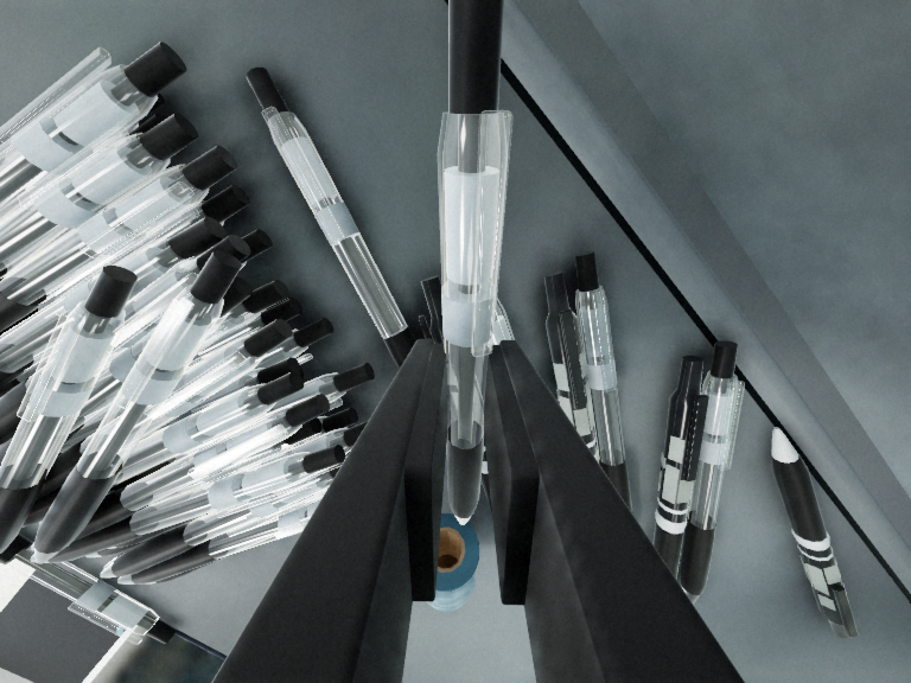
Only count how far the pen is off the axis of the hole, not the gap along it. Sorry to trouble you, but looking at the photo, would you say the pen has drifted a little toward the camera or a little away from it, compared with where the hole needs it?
away
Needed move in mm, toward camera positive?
8.4 mm
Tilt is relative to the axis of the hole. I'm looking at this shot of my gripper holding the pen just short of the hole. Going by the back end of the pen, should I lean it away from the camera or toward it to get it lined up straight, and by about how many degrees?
Toward the camera, 2.2°
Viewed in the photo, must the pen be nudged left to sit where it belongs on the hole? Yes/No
Yes
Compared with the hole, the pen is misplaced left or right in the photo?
Right
